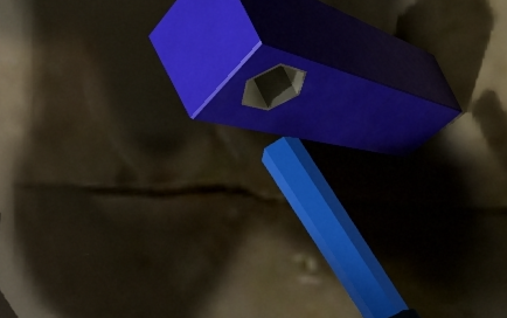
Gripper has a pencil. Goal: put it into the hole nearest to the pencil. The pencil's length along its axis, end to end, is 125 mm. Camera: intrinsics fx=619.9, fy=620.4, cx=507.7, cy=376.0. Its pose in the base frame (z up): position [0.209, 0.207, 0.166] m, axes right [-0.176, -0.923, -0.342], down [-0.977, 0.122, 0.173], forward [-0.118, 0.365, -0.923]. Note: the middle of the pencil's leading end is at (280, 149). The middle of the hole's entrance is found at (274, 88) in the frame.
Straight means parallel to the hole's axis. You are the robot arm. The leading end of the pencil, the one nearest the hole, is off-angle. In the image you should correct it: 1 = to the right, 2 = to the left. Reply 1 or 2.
1

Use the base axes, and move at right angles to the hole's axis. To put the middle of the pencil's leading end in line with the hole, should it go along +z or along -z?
-z

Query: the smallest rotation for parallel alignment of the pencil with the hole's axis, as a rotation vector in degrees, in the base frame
[-1, 4, -4]

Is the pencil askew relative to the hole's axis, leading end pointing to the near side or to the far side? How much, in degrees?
1° to the near side

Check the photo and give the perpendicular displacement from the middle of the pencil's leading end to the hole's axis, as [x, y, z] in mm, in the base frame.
[1.1, -3.2, -4.0]

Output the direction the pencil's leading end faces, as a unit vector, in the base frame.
[0.92, 0.38, 0.07]

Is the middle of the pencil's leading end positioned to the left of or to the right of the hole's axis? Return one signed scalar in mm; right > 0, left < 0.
-4.9

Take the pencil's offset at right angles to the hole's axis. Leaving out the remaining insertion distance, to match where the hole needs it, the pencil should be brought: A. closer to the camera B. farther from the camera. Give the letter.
B

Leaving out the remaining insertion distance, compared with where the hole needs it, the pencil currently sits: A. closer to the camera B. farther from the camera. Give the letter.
A

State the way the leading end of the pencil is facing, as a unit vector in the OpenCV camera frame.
[-0.54, -0.84, -0.04]

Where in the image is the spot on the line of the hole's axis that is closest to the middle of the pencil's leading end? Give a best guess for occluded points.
(302, 143)

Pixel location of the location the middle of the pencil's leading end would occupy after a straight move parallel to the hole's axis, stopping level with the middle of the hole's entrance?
(251, 92)
